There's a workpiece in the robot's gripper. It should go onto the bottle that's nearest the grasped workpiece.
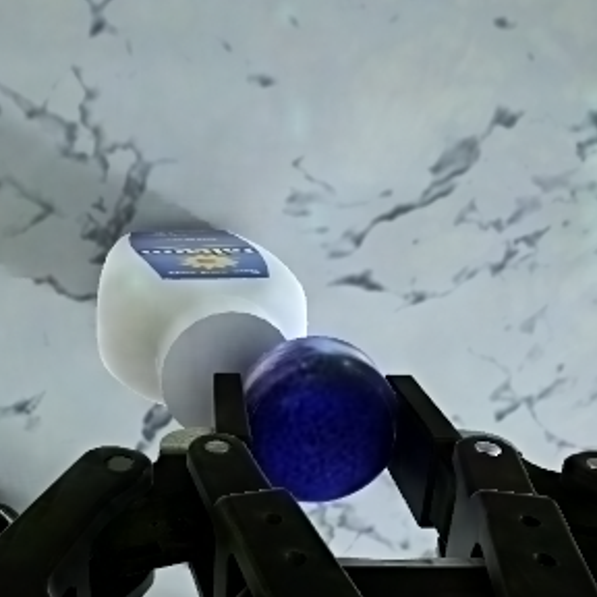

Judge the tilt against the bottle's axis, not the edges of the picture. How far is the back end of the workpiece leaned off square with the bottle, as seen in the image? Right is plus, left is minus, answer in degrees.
-7°
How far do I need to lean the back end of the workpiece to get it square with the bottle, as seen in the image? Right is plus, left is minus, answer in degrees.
7°
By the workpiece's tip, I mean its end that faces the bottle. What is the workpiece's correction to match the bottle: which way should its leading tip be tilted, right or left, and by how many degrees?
Left, 7 degrees
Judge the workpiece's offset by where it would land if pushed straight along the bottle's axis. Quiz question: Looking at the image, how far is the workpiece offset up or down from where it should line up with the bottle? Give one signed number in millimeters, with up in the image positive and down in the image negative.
-6.3 mm
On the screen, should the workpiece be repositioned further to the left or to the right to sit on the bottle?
It should be repositioned further to the left.
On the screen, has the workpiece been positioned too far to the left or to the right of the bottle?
It has been positioned too far to the right.
